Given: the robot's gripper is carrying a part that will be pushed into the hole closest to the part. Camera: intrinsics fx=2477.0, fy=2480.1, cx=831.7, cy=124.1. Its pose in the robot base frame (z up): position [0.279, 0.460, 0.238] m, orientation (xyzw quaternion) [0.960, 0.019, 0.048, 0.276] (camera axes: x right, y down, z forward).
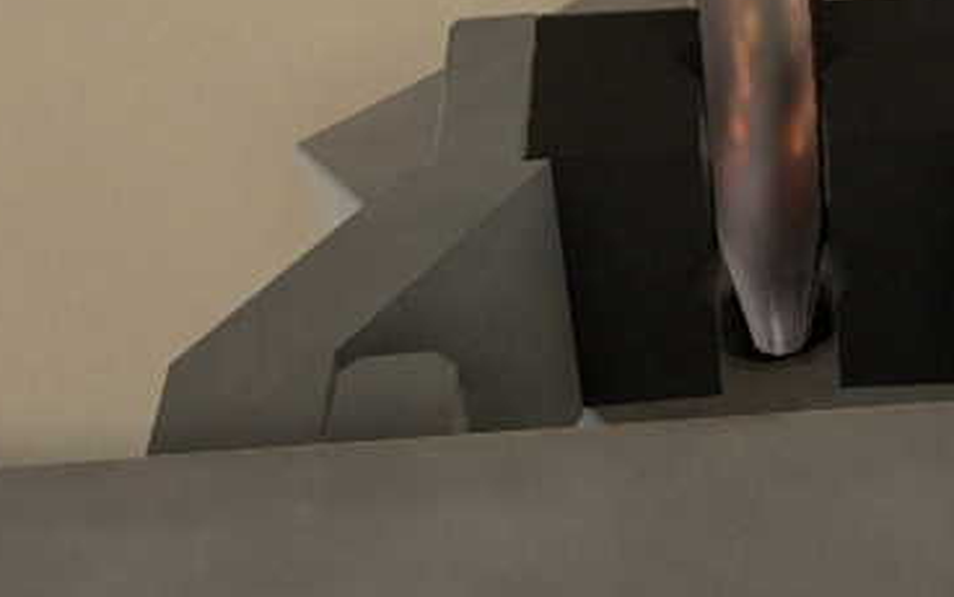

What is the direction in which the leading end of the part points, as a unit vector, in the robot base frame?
[0.11, -0.99, 0.07]

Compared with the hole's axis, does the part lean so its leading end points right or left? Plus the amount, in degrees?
9 degrees left

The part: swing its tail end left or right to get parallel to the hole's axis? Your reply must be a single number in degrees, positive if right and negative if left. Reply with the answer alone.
-9

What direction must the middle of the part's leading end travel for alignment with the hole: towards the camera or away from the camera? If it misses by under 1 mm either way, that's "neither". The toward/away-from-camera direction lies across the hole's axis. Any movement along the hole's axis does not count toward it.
Away

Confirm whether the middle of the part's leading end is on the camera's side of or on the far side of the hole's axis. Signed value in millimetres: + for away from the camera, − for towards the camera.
-9.7

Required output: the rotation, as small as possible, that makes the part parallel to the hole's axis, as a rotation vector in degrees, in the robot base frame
[4, 1, 9]

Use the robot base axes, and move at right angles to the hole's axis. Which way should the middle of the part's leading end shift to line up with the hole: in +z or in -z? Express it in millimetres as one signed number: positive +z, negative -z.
-9.6

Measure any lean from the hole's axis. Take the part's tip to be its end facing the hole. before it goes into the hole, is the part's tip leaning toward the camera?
yes

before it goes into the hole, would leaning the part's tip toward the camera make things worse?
yes

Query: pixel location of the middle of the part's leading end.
[781, 339]

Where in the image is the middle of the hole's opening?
[776, 318]

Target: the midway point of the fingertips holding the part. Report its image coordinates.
[762, 83]

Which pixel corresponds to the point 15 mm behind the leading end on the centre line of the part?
[765, 132]

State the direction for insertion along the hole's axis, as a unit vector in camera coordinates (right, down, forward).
[0.20, 0.82, 0.54]

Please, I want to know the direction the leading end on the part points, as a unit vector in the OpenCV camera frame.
[0.05, 0.88, 0.47]

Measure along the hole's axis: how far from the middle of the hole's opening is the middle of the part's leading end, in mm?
5.4 mm

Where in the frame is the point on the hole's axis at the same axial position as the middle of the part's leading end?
[759, 255]

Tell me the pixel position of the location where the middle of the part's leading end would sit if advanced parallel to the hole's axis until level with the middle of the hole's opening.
[798, 404]
